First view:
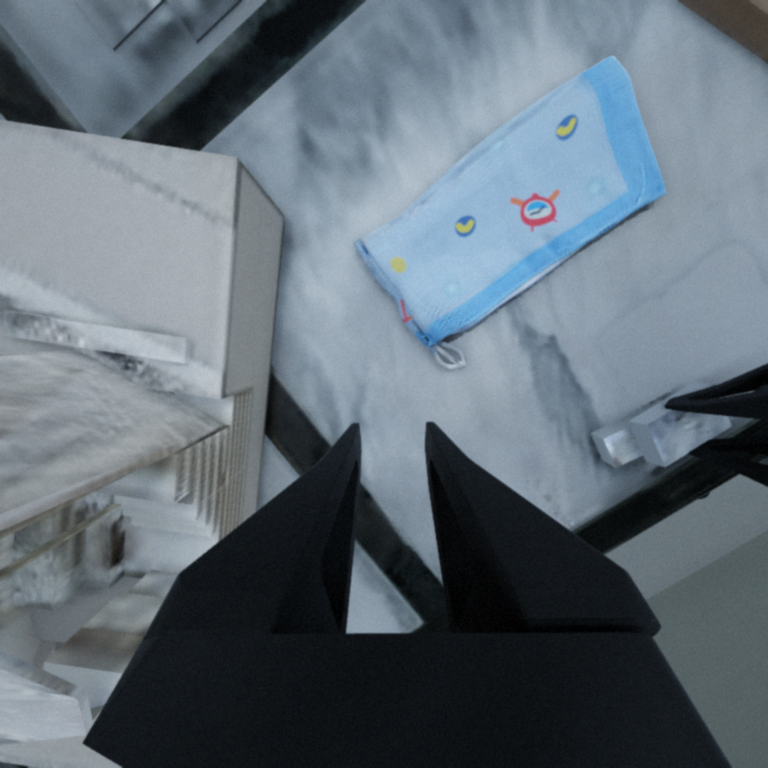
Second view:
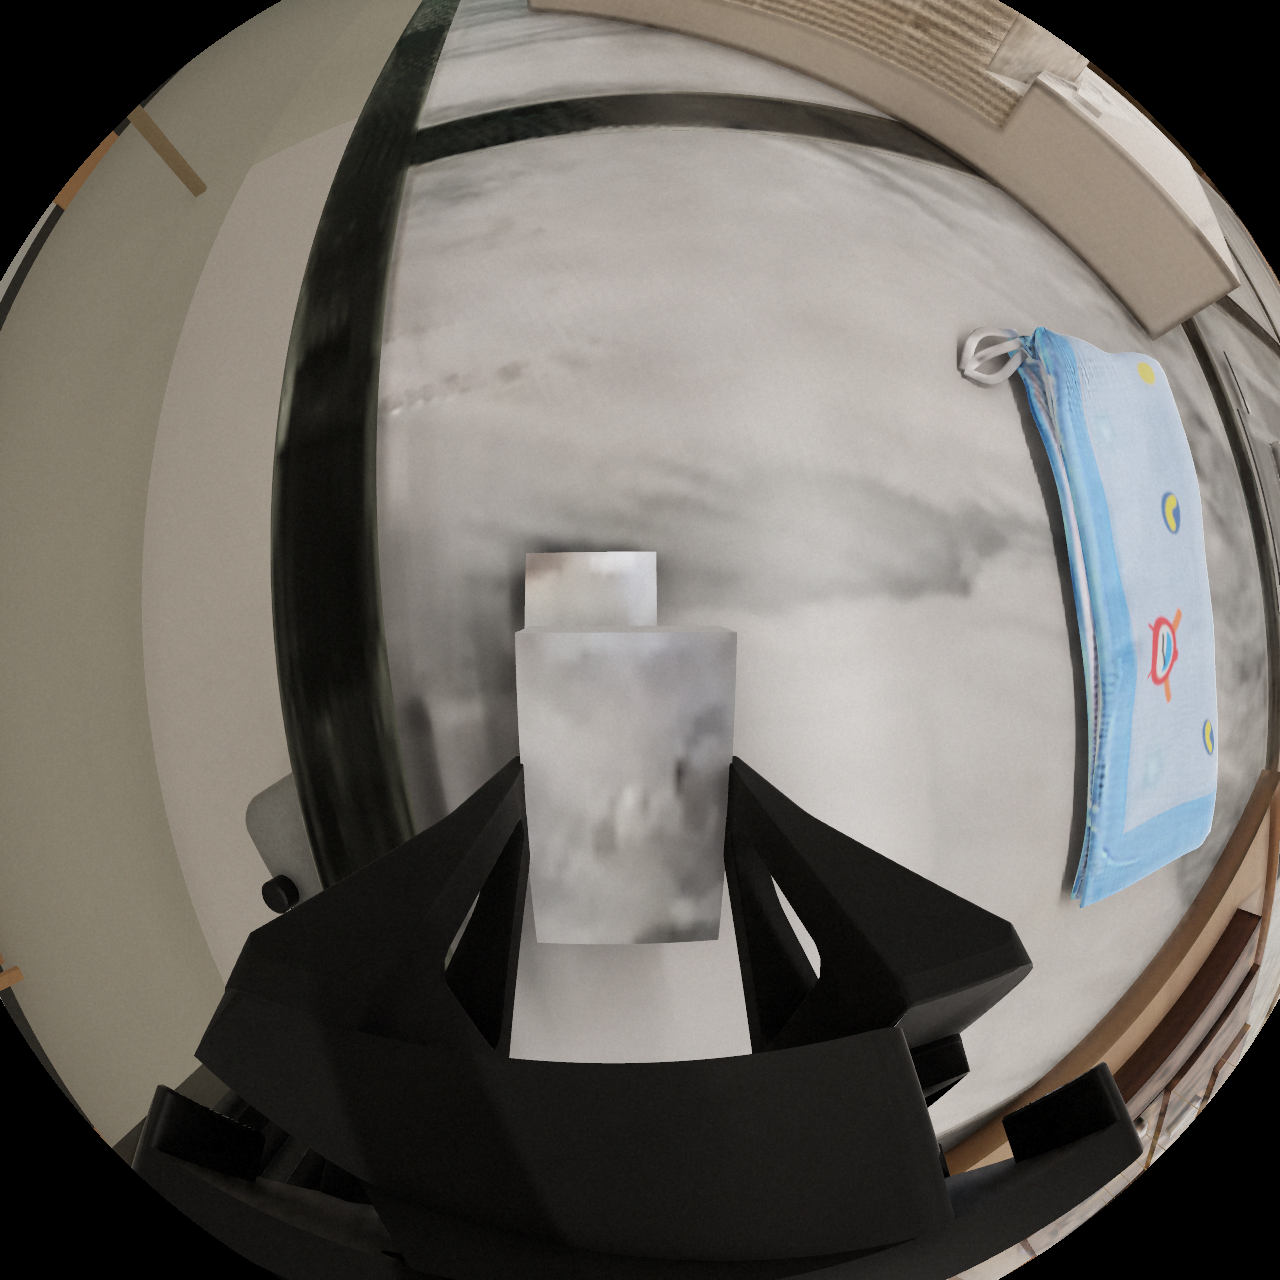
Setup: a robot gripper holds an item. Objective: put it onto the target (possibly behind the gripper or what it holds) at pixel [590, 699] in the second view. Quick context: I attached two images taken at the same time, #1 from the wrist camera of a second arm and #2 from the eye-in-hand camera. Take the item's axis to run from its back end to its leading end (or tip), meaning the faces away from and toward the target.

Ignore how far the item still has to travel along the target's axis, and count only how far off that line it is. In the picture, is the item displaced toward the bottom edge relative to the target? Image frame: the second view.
Yes
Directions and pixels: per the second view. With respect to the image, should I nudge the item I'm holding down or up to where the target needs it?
up
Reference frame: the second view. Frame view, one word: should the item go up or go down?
up
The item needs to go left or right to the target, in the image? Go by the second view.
Left
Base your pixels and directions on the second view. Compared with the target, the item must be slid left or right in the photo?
Left
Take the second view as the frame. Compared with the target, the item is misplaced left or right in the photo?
Right
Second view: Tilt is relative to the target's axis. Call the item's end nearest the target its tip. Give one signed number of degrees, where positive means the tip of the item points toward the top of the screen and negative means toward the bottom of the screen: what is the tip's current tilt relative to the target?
9
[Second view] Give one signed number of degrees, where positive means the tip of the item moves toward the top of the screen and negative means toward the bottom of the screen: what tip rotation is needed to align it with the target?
-9
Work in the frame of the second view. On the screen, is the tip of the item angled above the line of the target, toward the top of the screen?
Yes
